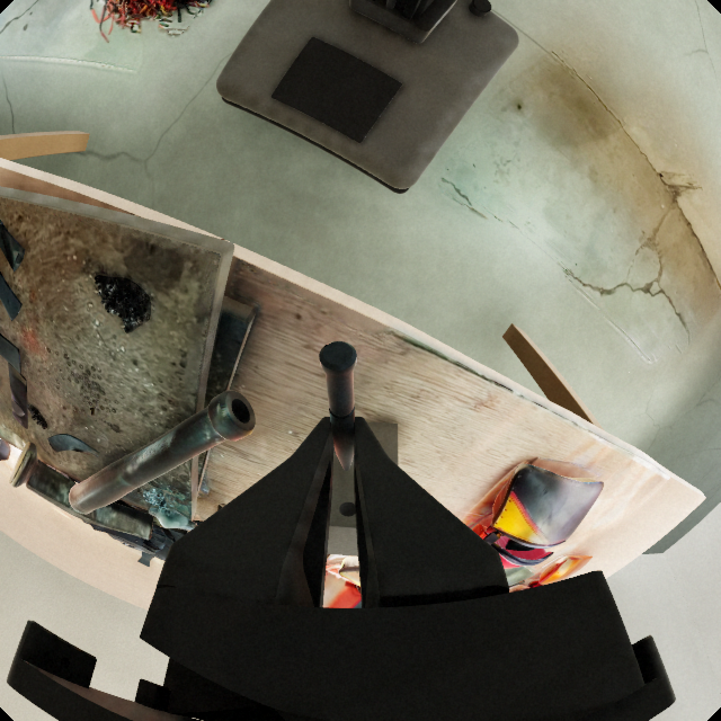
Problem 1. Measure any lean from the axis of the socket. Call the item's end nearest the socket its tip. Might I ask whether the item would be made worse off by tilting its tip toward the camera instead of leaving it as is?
No
